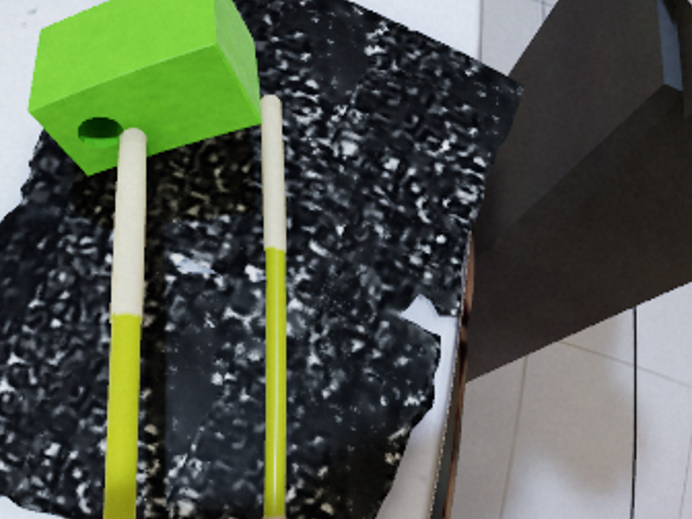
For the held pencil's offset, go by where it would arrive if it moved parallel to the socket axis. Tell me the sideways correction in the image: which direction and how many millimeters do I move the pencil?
Left, 9 mm
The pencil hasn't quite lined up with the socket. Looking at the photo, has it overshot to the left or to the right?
It has overshot to the right.
